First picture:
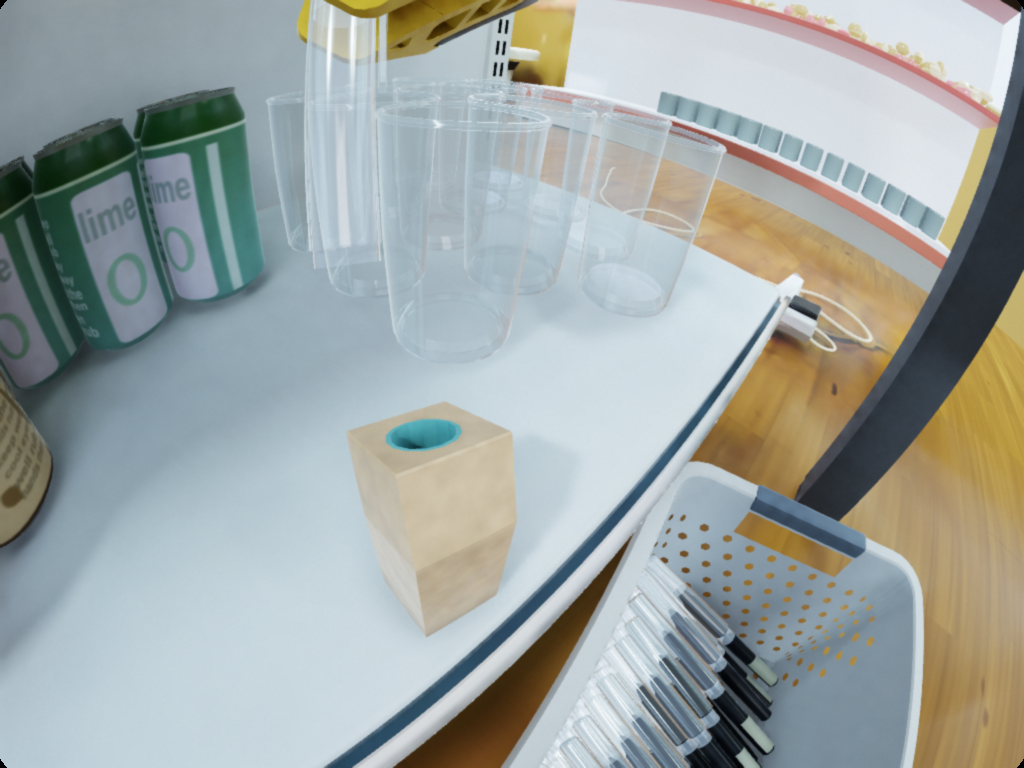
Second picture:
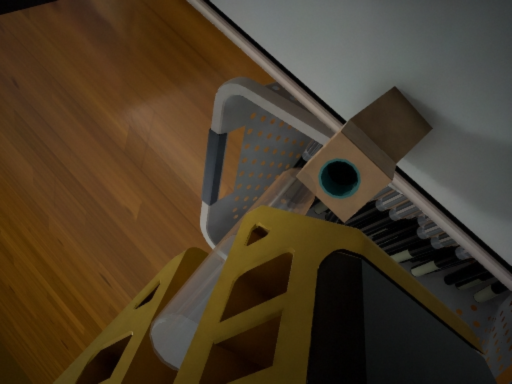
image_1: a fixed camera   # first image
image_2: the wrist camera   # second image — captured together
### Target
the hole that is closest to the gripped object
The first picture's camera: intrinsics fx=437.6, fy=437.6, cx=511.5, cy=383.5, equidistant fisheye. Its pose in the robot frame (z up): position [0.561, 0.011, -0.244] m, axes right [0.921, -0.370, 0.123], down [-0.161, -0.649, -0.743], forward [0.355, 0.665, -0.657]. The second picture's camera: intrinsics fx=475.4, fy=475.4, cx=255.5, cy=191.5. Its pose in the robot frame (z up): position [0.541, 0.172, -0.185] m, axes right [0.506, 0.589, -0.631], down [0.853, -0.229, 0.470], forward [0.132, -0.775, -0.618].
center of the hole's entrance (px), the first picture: (423, 433)
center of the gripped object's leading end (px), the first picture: (347, 264)
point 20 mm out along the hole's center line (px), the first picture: (411, 327)
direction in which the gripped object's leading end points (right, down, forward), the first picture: [0.04, 0.95, 0.31]
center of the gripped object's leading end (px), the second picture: (298, 185)
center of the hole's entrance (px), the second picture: (339, 178)
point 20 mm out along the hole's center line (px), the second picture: (328, 198)
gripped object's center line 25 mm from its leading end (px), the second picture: (272, 219)
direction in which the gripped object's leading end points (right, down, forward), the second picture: [0.32, -0.33, 0.89]
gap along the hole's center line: 31.9 mm
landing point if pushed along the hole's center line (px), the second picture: (320, 156)
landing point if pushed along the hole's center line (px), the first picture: (372, 447)
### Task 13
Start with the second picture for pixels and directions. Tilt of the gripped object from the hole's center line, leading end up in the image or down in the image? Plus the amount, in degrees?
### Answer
0.1 deg up
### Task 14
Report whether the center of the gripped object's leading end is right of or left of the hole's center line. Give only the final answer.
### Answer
left
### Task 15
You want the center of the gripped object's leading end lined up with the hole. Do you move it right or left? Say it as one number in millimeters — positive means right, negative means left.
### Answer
6.7
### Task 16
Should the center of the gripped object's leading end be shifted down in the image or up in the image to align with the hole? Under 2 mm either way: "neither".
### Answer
down
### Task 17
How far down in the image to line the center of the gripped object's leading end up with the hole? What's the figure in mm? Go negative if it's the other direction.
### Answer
7.4
